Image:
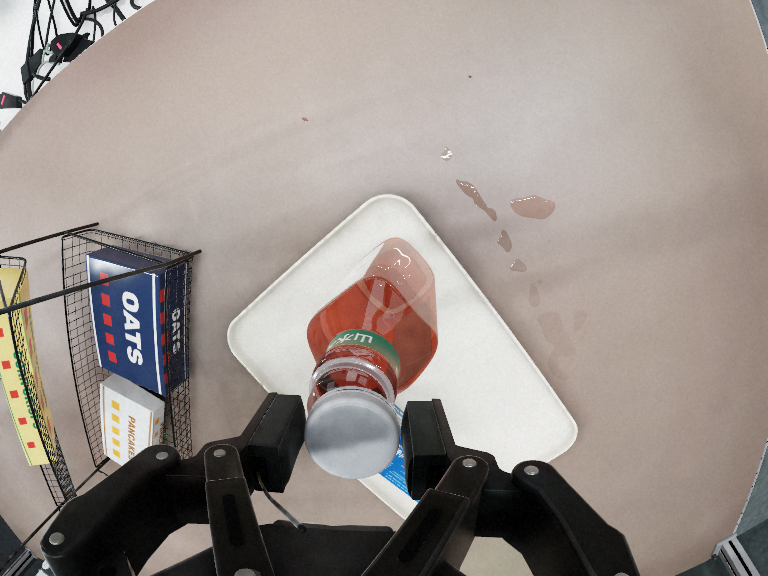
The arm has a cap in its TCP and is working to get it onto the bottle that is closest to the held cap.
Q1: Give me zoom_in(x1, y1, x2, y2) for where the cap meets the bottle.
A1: zoom_in(290, 340, 480, 530)
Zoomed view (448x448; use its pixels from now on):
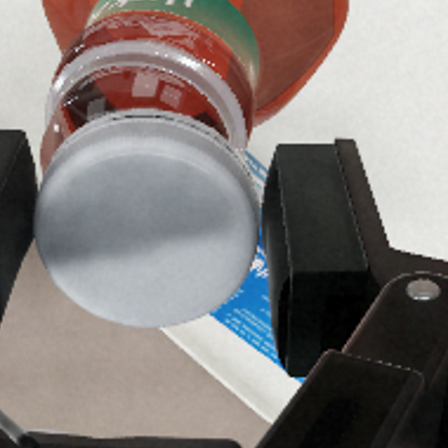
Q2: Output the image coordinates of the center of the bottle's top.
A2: [130, 171]
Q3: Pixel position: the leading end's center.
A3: [149, 209]
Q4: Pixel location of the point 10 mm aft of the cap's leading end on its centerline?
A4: [144, 235]
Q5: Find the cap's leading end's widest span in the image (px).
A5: 220
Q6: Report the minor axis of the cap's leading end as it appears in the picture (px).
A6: 190
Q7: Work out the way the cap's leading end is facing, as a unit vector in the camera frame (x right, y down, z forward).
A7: [0.00, -0.12, 0.99]
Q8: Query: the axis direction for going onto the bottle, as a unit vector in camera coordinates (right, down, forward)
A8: [0.11, -0.27, 0.96]
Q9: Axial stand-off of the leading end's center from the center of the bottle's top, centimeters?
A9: 0.7 cm
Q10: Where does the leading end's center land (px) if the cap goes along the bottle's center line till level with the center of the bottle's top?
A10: [155, 189]
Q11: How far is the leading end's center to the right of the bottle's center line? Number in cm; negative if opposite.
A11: +0.5
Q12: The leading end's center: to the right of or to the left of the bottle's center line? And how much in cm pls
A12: 0.5 cm right
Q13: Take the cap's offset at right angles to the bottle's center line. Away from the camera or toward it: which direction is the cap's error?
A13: Away from the camera.
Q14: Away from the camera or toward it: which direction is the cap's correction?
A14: Toward the camera.
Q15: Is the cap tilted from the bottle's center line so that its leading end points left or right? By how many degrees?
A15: 3° left
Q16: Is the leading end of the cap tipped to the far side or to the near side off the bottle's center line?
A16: Far side
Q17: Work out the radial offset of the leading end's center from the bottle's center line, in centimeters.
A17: 0.6
